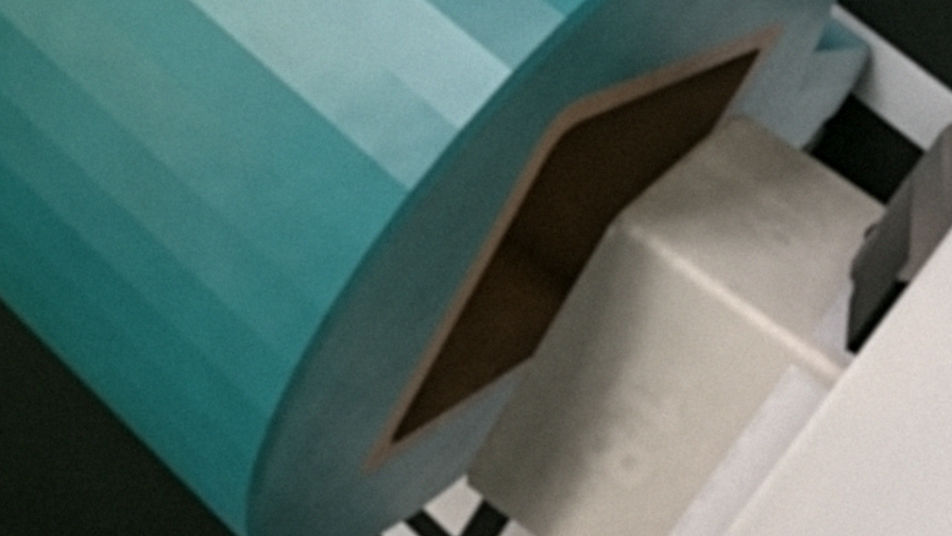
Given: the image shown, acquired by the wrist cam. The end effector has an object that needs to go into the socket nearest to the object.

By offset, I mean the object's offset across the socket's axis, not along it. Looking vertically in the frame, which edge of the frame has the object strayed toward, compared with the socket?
The bottom edge

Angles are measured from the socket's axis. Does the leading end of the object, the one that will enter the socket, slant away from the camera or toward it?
toward

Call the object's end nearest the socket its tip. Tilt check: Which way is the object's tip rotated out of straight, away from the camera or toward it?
The tip is rotated 6° toward the camera.

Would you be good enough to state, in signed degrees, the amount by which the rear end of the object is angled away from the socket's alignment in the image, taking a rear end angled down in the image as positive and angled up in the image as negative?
-5°

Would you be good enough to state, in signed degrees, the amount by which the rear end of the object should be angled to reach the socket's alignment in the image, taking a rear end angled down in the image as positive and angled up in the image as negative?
+5°

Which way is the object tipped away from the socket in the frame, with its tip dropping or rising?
dropping

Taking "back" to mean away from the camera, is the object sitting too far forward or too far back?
too far back

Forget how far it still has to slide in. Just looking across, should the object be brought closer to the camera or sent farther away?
closer

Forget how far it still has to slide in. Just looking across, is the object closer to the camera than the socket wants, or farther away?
farther away
